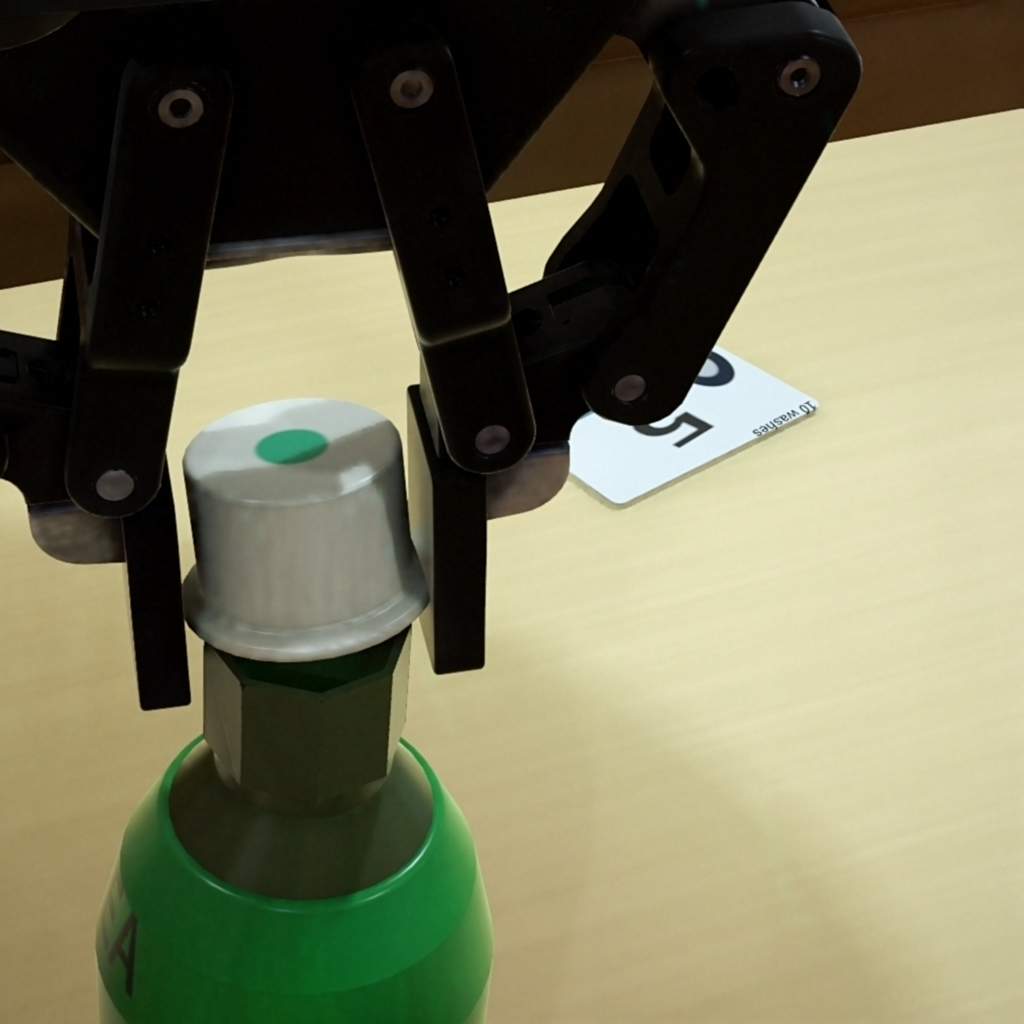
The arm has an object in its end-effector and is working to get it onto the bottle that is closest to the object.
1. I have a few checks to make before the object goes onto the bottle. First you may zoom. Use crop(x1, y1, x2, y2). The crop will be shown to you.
crop(110, 360, 550, 800)
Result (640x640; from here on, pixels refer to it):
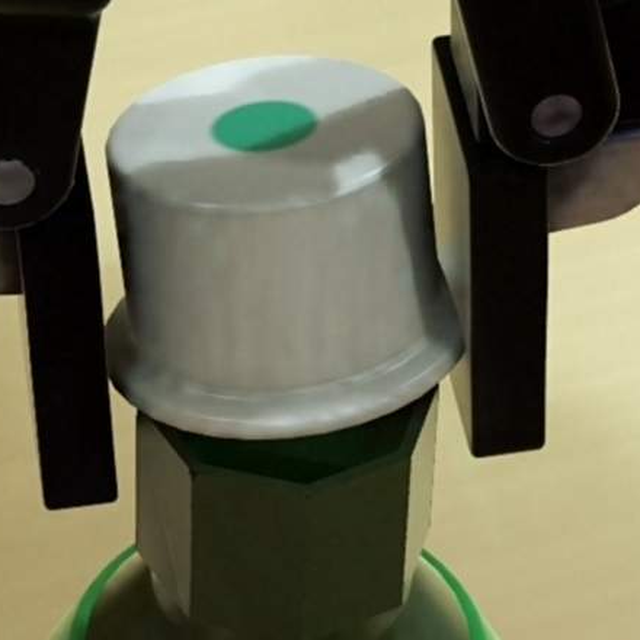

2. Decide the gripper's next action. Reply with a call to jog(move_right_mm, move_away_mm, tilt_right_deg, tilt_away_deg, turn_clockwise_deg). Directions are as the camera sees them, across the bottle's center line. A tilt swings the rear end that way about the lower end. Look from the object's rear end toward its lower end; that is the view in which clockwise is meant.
jog(0.2, -2.2, 8, -9, 0)

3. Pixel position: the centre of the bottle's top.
(289, 390)

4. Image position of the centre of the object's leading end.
(289, 339)

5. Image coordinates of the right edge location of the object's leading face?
(477, 324)

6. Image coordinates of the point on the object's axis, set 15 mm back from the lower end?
(272, 204)

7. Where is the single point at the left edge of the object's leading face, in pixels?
(100, 355)

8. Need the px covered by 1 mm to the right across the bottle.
10.4

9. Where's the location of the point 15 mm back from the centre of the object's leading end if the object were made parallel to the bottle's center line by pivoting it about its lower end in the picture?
(293, 218)

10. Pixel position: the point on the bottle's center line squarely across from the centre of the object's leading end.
(291, 354)

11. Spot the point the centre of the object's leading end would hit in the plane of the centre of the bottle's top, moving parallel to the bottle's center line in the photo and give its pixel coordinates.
(287, 376)
